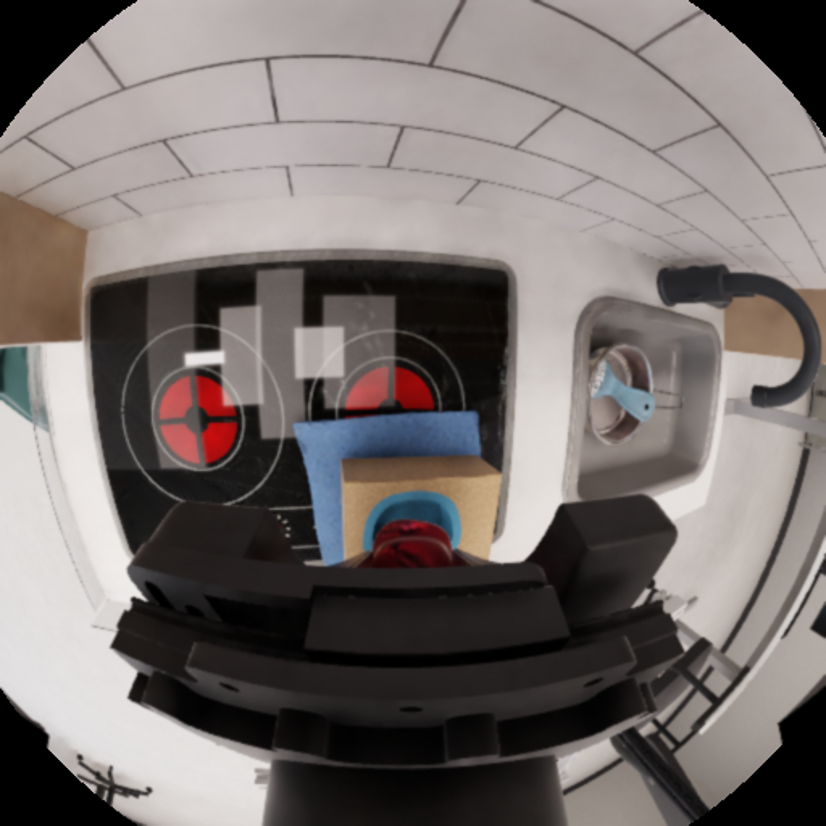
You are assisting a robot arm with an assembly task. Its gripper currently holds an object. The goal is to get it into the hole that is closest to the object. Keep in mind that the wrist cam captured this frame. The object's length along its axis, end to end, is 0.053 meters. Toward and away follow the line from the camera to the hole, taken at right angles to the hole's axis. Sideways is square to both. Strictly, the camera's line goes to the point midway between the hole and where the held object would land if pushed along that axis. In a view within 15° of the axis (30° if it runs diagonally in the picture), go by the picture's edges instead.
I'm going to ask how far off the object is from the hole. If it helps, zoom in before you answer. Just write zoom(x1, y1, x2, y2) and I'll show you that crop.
zoom(290, 440, 460, 610)
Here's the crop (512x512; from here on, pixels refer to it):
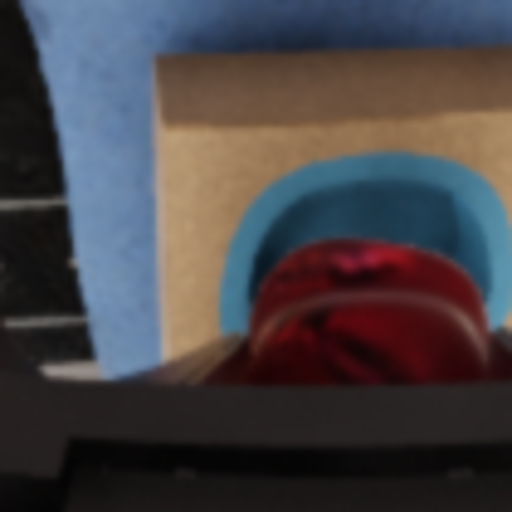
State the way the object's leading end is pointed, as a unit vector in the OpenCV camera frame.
[-0.01, -0.29, 0.96]
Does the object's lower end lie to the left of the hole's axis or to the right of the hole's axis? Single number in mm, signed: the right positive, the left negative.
-3
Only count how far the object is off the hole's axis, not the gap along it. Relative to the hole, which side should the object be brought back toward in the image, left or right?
Right
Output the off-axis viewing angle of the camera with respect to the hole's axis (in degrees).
34 degrees
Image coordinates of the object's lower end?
[365, 323]
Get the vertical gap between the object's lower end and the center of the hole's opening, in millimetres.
6 mm
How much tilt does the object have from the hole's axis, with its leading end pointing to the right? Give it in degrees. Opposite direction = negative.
15
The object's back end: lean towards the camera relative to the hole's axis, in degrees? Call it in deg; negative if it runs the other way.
-1
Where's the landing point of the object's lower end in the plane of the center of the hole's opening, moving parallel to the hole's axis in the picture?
[357, 306]
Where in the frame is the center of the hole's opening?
[370, 289]
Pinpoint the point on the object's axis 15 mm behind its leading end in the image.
[365, 382]
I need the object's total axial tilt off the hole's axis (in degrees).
15 degrees
